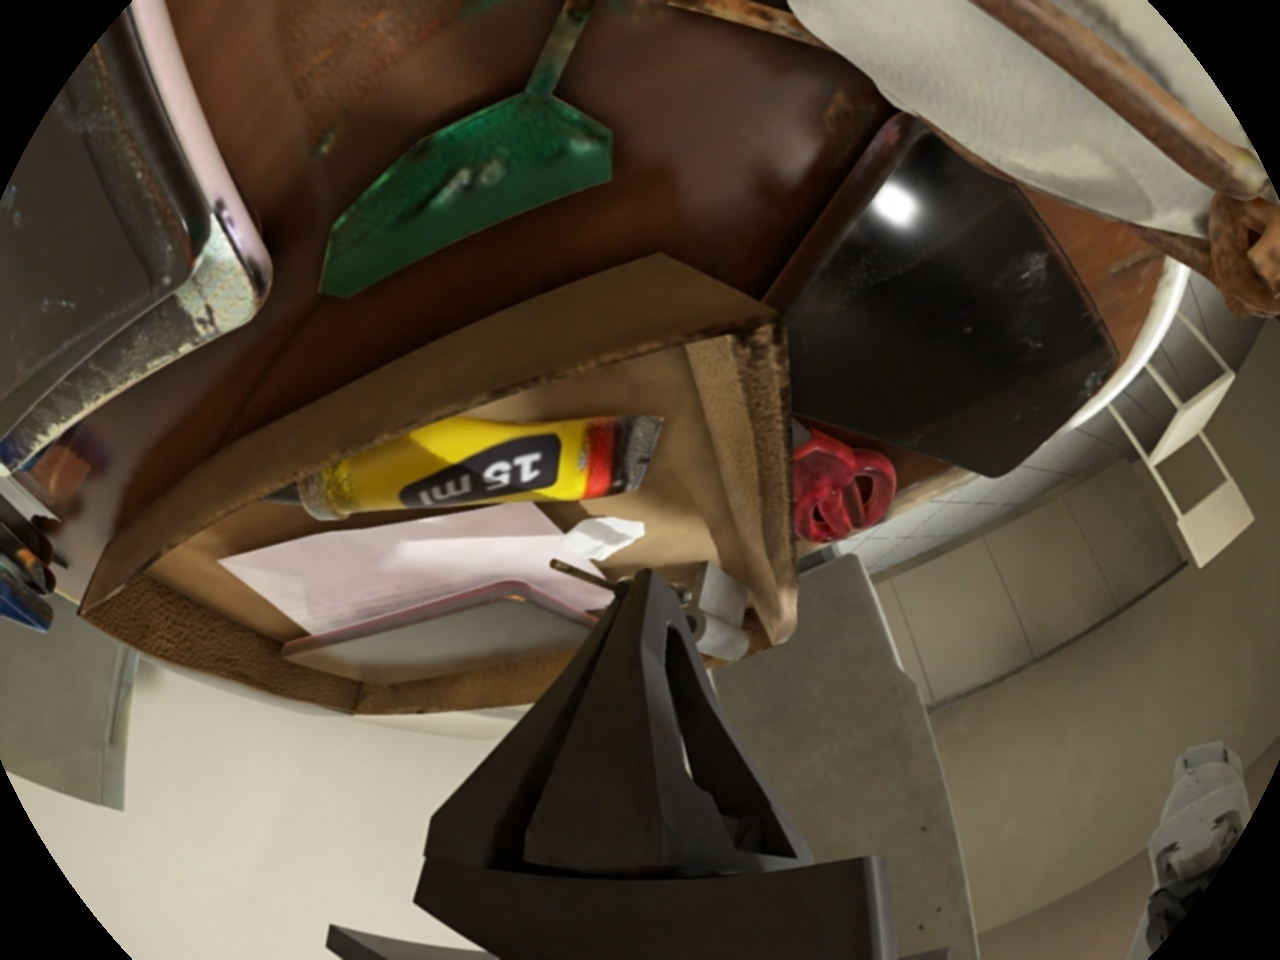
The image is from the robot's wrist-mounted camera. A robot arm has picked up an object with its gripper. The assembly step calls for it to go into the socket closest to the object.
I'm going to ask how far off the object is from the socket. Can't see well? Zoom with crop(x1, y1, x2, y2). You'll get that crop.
crop(650, 550, 770, 670)
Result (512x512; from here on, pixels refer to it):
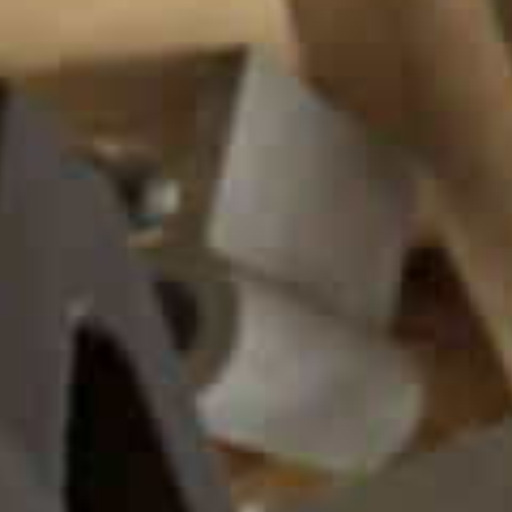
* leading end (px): (136, 192)
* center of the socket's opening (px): (158, 323)
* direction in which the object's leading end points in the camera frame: [0.49, 0.27, 0.83]
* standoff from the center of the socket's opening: 23 mm
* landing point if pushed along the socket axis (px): (272, 261)
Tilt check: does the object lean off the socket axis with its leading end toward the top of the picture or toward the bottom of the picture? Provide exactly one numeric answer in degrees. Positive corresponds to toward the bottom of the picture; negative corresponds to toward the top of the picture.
-8
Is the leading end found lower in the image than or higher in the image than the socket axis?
higher
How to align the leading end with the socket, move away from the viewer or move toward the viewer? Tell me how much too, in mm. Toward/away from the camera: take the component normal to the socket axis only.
away, 7 mm
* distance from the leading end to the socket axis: 11 mm
